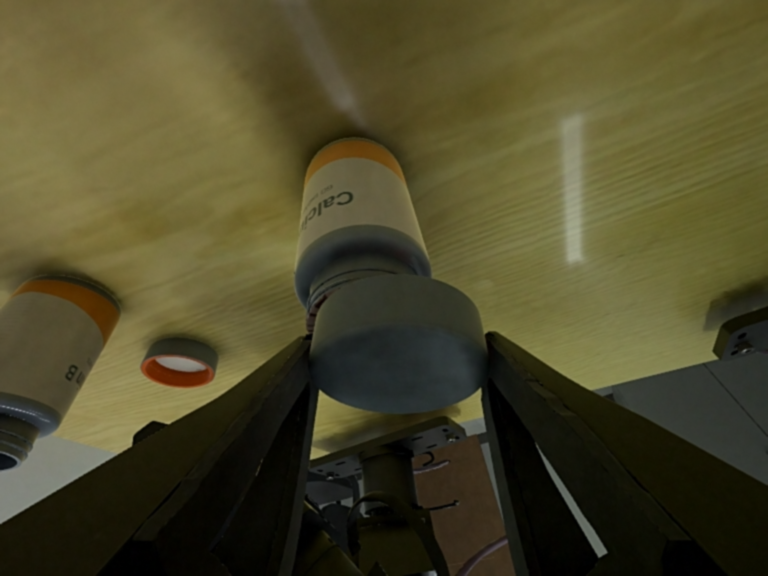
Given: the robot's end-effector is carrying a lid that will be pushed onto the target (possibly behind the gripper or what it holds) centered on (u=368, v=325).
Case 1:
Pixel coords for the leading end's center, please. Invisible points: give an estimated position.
(397, 331)
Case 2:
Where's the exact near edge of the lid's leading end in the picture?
(393, 273)
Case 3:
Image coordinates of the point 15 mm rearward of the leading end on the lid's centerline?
(398, 375)
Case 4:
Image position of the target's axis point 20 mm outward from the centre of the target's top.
(374, 381)
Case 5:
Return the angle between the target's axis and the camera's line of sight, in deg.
53°
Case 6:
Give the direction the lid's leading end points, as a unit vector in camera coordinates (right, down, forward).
[0.02, -0.73, 0.68]
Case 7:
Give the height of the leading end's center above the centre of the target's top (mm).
6 mm
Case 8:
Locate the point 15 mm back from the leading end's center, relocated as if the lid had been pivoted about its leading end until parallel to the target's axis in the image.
(405, 374)
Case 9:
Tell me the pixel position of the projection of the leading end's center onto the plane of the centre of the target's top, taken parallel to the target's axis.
(395, 316)
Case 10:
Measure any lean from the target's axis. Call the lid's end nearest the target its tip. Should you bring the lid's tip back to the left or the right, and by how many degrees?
The left, 7°
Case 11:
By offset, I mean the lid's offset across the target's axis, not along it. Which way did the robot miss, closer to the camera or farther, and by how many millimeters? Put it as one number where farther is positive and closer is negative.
-3 mm
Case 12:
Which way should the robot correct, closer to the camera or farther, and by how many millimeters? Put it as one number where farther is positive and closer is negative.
+3 mm
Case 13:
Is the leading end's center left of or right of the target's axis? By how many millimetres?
right, 9 mm
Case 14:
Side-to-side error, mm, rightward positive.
9 mm
